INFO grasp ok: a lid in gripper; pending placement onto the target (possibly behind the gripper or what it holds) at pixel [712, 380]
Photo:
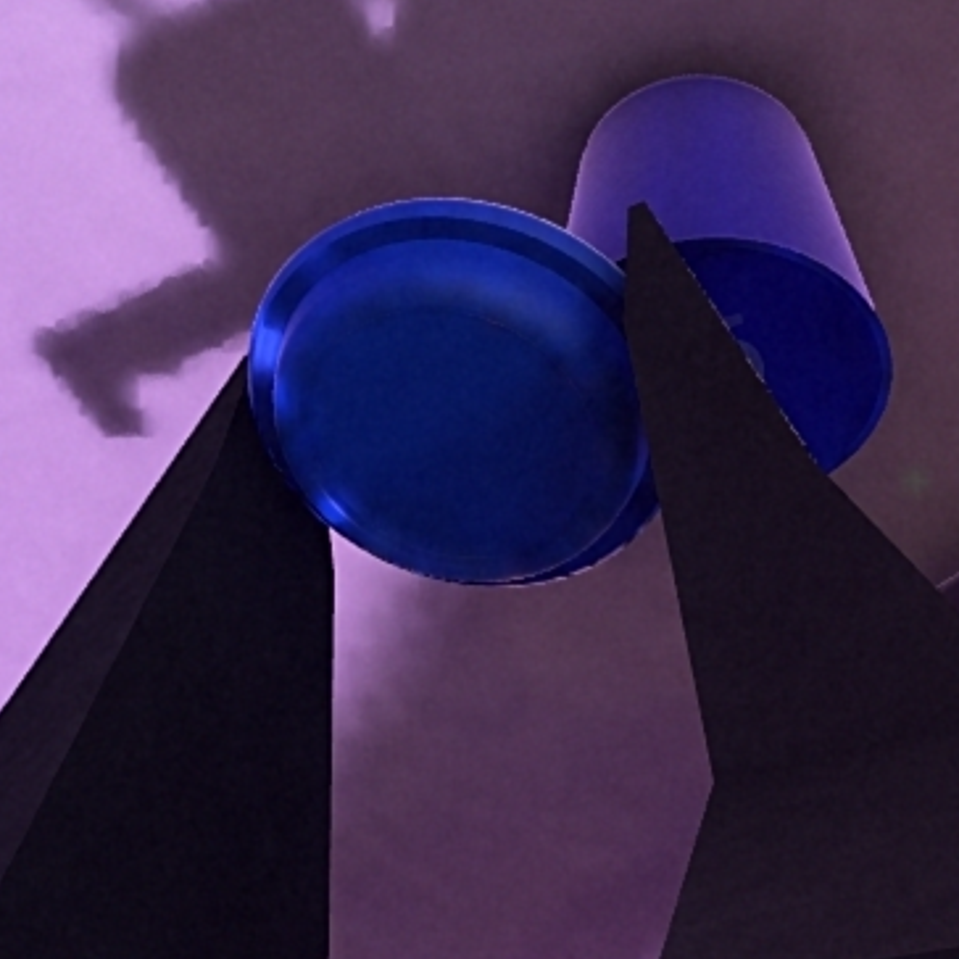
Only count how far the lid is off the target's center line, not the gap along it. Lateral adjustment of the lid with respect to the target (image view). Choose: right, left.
Right
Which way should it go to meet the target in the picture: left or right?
Right
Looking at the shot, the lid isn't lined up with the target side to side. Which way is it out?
Left
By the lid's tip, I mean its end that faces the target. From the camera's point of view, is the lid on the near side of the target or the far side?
The near side.
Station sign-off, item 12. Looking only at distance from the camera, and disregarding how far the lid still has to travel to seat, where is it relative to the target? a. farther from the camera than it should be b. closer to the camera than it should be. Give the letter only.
b
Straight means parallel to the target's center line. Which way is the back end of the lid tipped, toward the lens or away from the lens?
Toward the lens
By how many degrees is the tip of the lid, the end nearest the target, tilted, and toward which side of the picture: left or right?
7.2° to the right
